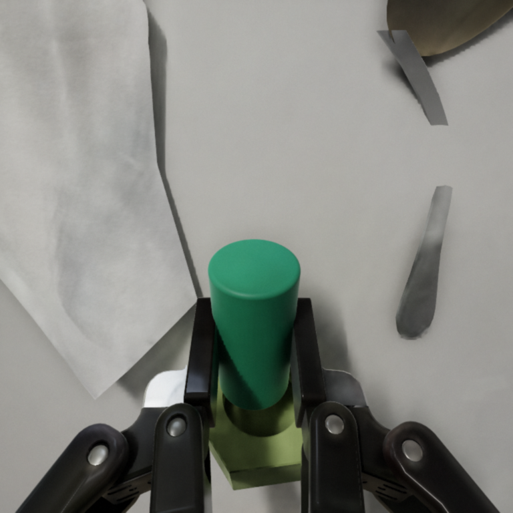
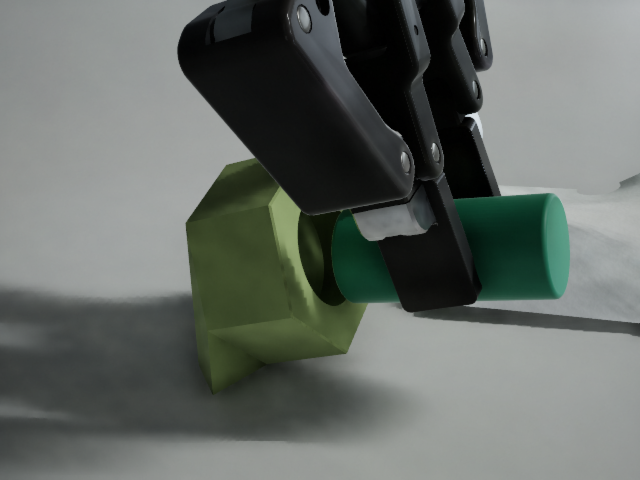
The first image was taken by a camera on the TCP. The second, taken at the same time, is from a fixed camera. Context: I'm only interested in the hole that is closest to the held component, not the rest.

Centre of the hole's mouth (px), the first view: (262, 393)
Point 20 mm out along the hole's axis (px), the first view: (262, 371)
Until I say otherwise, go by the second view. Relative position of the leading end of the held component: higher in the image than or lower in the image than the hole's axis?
Lower
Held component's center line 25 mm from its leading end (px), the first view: (254, 340)
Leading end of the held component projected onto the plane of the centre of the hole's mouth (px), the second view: (336, 257)
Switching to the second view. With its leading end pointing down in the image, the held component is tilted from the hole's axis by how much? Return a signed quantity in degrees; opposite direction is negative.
-7
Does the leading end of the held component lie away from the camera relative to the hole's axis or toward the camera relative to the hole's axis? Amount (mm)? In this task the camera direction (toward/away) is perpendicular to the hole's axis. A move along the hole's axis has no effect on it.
Away, 5 mm
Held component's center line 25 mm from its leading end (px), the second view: (430, 251)
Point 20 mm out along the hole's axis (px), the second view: (388, 238)
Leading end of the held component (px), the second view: (350, 254)
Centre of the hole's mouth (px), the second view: (327, 249)
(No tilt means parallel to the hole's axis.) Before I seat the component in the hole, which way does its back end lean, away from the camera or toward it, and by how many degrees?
Away from the camera, by 2 degrees.
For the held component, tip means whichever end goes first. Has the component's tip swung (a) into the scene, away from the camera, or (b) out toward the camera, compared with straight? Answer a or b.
b
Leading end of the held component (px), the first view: (253, 378)
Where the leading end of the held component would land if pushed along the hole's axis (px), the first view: (254, 383)
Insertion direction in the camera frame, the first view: [0.01, 0.71, 0.71]
